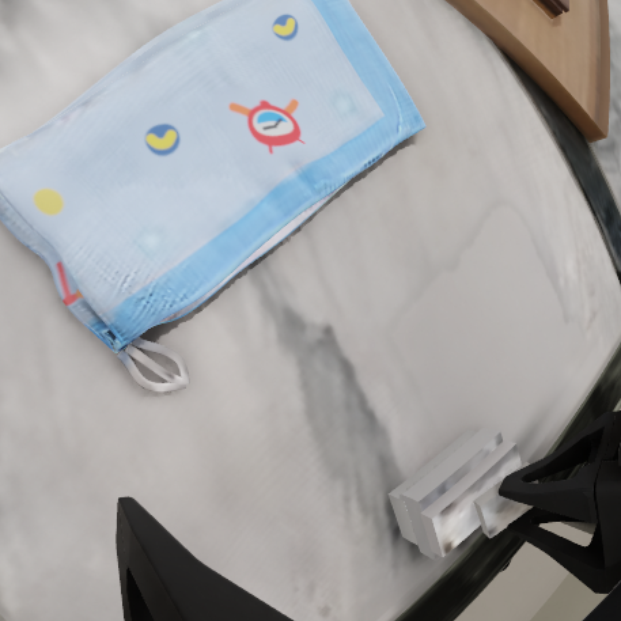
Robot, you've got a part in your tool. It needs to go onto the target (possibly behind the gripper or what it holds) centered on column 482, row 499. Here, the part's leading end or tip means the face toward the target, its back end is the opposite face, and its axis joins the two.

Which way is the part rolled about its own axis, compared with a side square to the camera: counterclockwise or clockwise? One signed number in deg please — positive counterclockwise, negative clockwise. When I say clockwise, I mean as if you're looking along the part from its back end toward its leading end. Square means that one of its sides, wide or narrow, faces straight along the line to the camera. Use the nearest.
-28.5
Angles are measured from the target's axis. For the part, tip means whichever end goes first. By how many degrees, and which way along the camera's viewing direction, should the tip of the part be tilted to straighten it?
10.5° toward the camera
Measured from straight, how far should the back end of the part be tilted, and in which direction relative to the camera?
10.5°, away from the camera
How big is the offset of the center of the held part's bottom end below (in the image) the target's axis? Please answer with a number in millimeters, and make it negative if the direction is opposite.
-6
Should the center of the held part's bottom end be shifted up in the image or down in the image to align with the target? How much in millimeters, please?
6 mm down
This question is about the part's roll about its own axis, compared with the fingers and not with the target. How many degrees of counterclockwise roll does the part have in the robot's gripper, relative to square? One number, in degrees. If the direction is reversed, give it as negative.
1.2
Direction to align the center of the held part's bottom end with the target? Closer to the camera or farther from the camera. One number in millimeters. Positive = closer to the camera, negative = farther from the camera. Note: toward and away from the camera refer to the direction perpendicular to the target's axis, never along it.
13
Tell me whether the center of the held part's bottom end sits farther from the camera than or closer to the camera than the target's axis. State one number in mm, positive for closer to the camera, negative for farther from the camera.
-13
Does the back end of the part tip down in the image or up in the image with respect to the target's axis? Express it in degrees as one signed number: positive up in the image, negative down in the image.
-10.3
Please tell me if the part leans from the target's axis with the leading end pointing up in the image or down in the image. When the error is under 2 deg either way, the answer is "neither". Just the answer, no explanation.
up
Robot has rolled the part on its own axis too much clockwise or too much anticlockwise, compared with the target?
anticlockwise
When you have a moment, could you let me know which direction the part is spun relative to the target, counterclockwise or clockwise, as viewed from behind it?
Counterclockwise
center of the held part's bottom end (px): (505,497)
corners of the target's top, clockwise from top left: (431,518), (516,442), (525,482), (442,558)
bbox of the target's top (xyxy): [431, 442, 525, 558]
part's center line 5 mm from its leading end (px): (509,500)
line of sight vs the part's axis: 40.4 deg
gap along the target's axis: 7 mm
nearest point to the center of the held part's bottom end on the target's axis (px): (489,502)
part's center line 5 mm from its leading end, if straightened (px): (510,499)
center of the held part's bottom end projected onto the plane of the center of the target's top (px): (497,494)
